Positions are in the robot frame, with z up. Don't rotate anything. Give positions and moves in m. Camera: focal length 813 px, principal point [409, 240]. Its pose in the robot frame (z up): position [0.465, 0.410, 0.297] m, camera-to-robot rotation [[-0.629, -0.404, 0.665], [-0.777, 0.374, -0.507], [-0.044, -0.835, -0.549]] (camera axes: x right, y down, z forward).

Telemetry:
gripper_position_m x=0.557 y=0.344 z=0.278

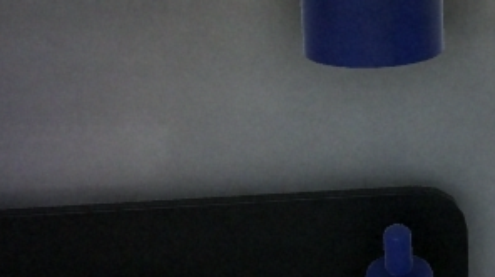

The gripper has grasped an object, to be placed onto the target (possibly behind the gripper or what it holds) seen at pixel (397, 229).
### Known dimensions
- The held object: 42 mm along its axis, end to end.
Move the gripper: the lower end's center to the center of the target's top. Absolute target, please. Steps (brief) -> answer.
Now at x=0.557 y=0.344 z=0.278
Move by x=0.001 y=-0.003 z=-0.031
x: 0.557 + 0.001 = 0.558
y: 0.344 - 0.003 = 0.341
z: 0.278 - 0.031 = 0.247
=> x=0.558 y=0.341 z=0.247
